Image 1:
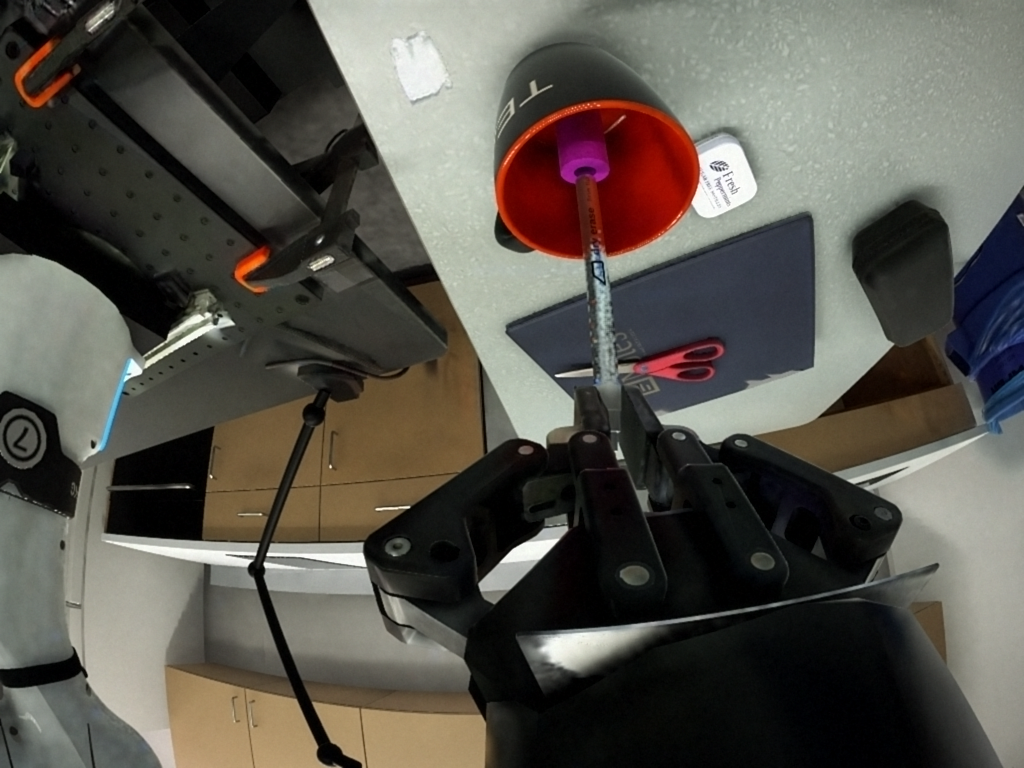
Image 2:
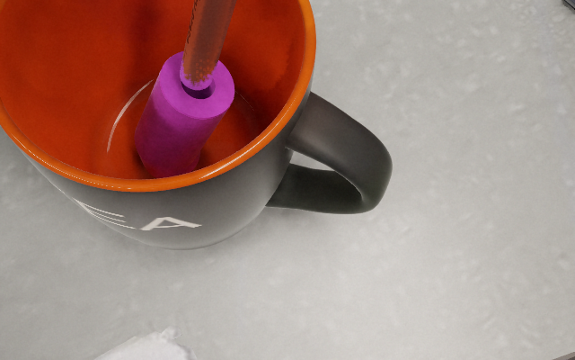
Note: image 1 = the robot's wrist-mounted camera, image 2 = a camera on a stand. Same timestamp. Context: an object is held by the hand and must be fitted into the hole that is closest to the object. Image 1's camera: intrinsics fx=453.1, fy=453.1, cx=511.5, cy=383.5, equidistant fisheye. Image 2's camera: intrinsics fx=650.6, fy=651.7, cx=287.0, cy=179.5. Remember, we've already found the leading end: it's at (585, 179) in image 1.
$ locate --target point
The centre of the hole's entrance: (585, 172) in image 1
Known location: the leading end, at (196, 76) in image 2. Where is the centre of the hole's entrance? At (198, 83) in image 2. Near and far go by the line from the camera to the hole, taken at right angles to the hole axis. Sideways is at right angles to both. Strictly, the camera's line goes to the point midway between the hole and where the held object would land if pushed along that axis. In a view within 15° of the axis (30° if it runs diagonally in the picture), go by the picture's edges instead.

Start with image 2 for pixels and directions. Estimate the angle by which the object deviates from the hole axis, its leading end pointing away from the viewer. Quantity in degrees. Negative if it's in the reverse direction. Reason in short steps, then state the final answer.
If it were straight, the object would be seen about 34° from end-on
It's seen about 29° from end-on
Its back end leans 34 - 29 = 5° toward the viewer, so its leading end points away from the viewer
Answer: 5

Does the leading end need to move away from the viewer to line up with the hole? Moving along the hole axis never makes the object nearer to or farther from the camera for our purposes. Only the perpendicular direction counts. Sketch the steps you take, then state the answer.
Image 2: leading end at (196, 76), hole at (198, 83)
Image 1: leading end at (585, 179), hole at (585, 172)
Let g be the gap along the axis, d the offset away from image 2's camera, and s the offset to the right in image 2
s ≈ -1.6 mm
In image 2 it looks 1.5 mm out along the axis: 0.55 g + 0.83 d + 0.01 s = 1.5
In image 1 it looks 3.5 mm out along the axis: 0.85 g + 0.36 d + 0.38 s = 3.5
Solving: g = 5.6 mm, d = -1.9 mm
Answer: Yes

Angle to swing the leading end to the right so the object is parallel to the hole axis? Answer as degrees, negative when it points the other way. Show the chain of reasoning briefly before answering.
Leading end at (196, 76)
30 mm back along its center line: (210, 19)
If it were straight, that would be at (226, 18)
The difference has a component of 13.6 px to the left
At about 4.02 px/mm, that's 13.6 / 4.02 = 3.4 mm
Its back end leans asin(3.4 / 30) = 7° that way, so its leading end points to the right
Answer: -7

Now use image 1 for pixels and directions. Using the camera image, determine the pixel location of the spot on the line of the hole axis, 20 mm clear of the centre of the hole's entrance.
(589, 208)

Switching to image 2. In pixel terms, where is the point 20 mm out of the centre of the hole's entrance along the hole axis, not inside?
(217, 48)

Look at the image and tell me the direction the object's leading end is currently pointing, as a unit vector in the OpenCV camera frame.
[-0.25, 0.33, 0.91]

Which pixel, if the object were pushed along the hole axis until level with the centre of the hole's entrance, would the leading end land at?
(191, 85)

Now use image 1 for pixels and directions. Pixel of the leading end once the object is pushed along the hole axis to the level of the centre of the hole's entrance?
(584, 169)
